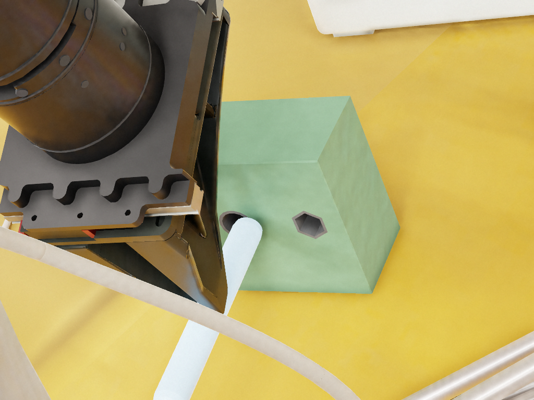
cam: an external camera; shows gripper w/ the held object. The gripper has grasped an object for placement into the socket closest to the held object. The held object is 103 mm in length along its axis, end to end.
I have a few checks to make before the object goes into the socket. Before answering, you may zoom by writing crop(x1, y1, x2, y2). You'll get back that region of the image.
crop(190, 190, 320, 320)
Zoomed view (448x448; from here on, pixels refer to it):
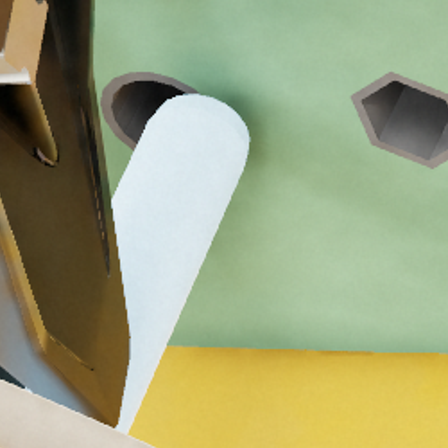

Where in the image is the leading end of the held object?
[205, 124]

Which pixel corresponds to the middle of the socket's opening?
[163, 120]

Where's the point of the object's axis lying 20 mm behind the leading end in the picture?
[154, 236]

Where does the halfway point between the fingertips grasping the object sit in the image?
[72, 327]

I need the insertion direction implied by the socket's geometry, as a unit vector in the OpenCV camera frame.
[0.35, -0.67, 0.65]

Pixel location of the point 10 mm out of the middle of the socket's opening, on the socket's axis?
[134, 174]

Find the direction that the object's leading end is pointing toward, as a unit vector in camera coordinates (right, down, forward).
[0.30, -0.68, 0.67]

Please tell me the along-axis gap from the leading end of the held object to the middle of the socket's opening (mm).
4

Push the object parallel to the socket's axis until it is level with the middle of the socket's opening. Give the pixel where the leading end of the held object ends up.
[215, 104]

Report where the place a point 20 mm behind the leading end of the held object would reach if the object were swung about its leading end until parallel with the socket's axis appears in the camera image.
[146, 235]

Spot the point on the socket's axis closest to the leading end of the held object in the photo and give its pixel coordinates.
[152, 139]

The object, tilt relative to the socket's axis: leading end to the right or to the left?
left

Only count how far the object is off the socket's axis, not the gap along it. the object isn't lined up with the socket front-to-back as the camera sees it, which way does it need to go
back, away from the camera

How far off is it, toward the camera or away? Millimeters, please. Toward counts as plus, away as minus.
+8 mm

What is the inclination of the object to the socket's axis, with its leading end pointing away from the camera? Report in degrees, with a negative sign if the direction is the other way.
1.7

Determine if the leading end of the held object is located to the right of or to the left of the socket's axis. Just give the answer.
right
